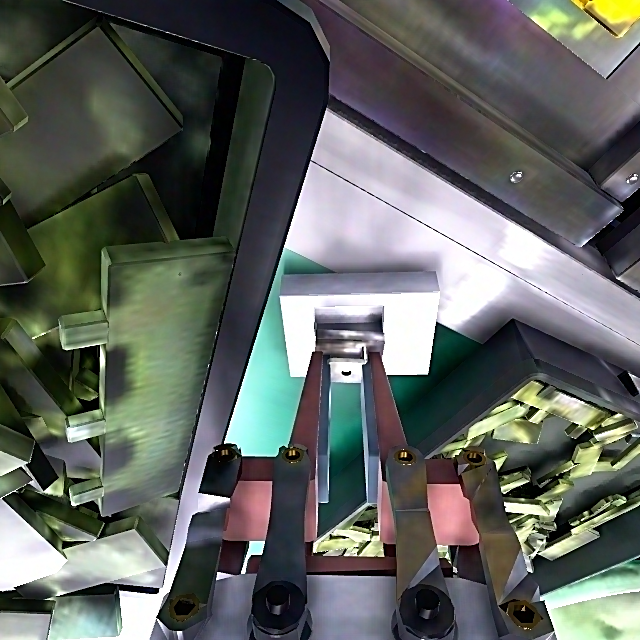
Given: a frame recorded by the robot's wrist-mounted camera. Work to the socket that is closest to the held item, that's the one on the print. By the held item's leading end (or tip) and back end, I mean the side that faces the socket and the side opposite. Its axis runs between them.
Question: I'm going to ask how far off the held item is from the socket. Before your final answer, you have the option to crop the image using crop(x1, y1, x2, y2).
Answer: crop(280, 260, 420, 400)
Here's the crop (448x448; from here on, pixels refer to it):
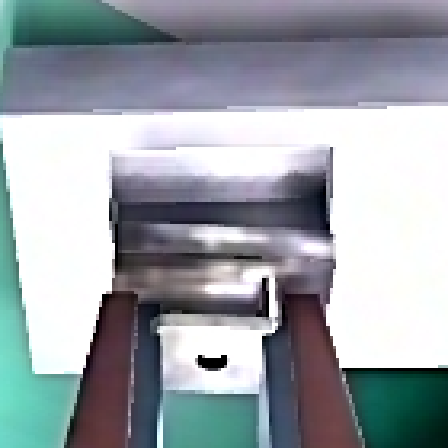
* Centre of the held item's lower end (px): (220, 268)
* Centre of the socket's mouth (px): (219, 197)
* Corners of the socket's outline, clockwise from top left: (103, 150), (335, 145), (330, 242), (111, 246)
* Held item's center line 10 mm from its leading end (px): (221, 330)
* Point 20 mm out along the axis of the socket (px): (223, 315)
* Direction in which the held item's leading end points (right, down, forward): [0.03, -0.71, 0.70]
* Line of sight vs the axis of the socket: 45 degrees
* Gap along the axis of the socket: 10.4 mm
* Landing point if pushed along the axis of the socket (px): (218, 209)

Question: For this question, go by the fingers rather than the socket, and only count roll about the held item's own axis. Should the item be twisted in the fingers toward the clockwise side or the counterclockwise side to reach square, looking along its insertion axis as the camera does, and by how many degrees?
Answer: the counterclockwise side, 4 degrees

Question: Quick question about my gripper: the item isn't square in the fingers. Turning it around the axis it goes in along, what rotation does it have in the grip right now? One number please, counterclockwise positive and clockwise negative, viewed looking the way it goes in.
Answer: -4°

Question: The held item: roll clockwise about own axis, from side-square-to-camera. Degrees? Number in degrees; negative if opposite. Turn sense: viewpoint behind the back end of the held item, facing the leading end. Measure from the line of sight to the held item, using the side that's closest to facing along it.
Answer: 5

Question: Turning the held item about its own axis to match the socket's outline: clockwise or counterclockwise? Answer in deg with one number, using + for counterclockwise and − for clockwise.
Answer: 5

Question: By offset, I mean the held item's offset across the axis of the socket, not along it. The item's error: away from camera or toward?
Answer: Away from the camera.
